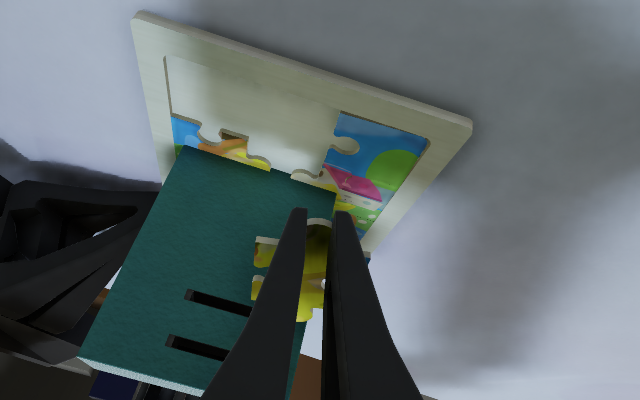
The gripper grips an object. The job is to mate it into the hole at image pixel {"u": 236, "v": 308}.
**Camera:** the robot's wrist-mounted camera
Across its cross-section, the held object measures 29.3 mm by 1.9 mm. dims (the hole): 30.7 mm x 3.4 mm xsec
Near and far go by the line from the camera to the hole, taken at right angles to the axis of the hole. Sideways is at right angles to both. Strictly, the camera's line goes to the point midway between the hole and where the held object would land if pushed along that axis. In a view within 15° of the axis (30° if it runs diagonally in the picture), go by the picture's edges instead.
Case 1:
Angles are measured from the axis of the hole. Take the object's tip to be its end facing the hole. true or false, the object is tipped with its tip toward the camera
true
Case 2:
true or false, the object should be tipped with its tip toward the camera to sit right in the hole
false
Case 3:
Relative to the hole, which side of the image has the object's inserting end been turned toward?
Right
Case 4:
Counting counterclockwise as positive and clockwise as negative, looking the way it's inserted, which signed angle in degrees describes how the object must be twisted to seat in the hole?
-7°
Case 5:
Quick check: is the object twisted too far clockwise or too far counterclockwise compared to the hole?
counterclockwise
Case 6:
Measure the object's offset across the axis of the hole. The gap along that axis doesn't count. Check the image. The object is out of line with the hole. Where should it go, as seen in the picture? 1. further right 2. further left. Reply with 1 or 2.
2
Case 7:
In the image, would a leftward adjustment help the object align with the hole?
Yes
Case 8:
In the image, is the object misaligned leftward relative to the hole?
No
